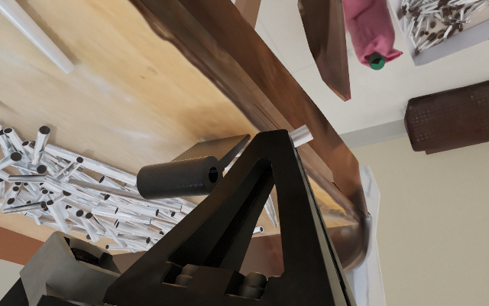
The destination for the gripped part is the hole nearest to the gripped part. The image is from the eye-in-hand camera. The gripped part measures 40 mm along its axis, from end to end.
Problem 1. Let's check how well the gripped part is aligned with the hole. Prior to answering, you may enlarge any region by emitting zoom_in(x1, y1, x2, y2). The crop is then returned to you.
zoom_in(170, 120, 270, 220)
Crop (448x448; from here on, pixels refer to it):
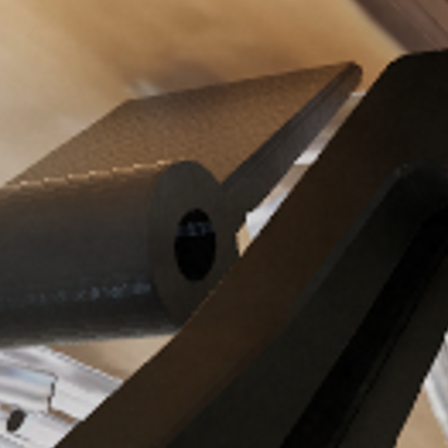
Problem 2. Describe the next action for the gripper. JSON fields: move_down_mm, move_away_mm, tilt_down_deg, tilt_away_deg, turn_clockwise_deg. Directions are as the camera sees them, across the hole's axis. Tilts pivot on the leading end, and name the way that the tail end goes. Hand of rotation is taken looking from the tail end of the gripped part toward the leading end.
{"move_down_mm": 0.1, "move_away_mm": 0.5, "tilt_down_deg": 19, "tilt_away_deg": -11, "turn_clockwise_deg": 0}
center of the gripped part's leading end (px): (258, 236)
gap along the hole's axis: 8 mm
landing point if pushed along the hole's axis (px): (193, 244)
